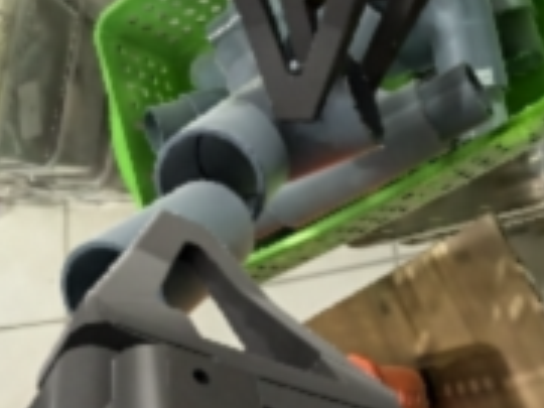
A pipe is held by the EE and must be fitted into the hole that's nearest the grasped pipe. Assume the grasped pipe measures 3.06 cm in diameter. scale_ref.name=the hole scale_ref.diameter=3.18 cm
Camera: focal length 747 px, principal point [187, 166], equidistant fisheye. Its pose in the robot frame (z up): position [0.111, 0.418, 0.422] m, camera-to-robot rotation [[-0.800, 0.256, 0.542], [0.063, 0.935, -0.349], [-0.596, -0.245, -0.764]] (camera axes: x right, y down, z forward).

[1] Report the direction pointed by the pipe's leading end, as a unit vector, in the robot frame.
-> [0.06, -0.49, -0.87]

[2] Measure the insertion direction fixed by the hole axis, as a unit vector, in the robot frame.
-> [0.12, -0.57, -0.82]

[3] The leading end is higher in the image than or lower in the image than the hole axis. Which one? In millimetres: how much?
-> 9.6 mm lower

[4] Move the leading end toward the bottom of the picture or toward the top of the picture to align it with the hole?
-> up

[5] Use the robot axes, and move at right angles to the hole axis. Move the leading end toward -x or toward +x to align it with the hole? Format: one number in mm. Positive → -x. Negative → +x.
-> -0.1

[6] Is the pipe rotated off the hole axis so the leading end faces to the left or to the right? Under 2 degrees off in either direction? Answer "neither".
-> right

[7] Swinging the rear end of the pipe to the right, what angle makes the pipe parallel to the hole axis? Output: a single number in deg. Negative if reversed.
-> 5

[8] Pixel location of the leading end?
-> [208, 229]

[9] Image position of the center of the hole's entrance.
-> [208, 184]

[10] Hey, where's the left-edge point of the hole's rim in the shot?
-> [160, 178]

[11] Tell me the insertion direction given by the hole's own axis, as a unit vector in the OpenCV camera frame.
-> [0.35, -0.30, 0.89]

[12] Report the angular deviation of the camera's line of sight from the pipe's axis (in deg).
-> 31

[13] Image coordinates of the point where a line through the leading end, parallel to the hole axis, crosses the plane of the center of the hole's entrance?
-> [221, 214]
